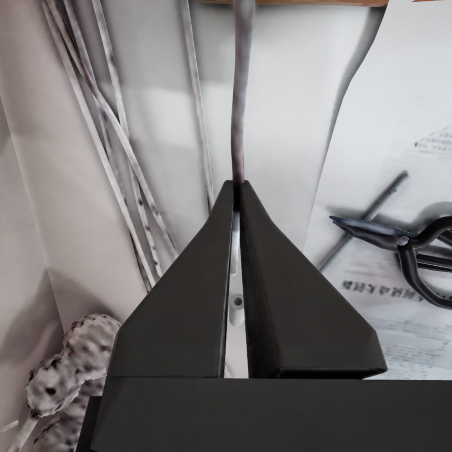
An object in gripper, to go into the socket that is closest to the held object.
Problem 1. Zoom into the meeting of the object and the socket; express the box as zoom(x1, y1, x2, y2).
zoom(190, 230, 290, 330)
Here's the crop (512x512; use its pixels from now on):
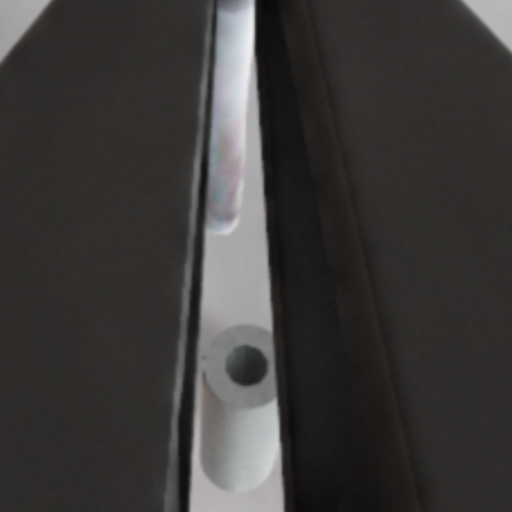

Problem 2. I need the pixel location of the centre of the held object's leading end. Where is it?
[220, 218]

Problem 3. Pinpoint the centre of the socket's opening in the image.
[246, 365]

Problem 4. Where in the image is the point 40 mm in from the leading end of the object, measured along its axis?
[224, 46]

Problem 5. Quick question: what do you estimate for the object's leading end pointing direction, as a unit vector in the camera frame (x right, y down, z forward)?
[0.01, 0.59, 0.81]

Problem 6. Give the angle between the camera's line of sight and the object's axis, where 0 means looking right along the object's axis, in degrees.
26 degrees

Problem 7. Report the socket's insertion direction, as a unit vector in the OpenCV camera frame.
[0.00, 0.58, 0.81]

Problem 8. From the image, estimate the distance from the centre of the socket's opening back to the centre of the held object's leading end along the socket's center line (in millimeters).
37 mm

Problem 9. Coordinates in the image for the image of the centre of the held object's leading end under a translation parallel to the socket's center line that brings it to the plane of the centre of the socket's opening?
[214, 326]

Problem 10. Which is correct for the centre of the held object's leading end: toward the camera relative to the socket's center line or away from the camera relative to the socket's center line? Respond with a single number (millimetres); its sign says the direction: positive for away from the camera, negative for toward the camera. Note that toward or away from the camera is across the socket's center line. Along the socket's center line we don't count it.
6

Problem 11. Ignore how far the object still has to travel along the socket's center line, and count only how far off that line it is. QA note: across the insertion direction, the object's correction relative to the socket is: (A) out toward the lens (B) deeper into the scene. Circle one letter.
A

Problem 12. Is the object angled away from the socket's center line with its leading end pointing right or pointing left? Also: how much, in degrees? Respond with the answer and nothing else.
Right, 1 degree

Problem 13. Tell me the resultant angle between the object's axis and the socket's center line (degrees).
1 degree
